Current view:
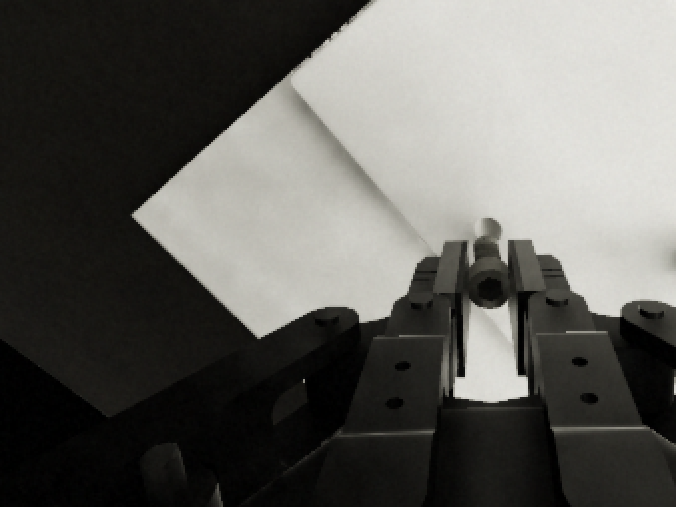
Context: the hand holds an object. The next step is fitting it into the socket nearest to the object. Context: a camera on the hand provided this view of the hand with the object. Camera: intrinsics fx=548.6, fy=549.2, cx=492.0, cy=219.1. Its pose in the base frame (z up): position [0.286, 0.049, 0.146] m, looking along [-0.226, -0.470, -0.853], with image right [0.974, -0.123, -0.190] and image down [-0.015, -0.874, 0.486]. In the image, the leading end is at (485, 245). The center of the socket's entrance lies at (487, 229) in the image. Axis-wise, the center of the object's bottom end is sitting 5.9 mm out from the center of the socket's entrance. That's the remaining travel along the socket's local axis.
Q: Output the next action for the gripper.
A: Tilt the object's tail end 11° to the left and 11° further from the camera, pivoting on its leading end. Move the object 1.4 mm to the left and 2.4 mm nearer to the camera. Then guide it straight in.
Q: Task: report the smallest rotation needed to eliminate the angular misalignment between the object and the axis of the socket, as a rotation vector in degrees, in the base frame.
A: [5, -15, 0]
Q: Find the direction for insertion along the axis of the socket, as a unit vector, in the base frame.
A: [0.00, 0.00, -1.00]
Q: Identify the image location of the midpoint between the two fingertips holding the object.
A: (489, 280)
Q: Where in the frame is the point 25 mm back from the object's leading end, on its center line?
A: (489, 284)
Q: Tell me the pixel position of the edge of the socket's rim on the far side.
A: (483, 240)
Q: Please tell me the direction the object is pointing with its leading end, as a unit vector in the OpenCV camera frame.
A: [-0.05, -0.39, 0.92]
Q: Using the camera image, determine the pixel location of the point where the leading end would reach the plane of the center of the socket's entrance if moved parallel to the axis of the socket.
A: (489, 236)
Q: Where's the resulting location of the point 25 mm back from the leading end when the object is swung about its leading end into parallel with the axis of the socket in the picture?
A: (468, 292)
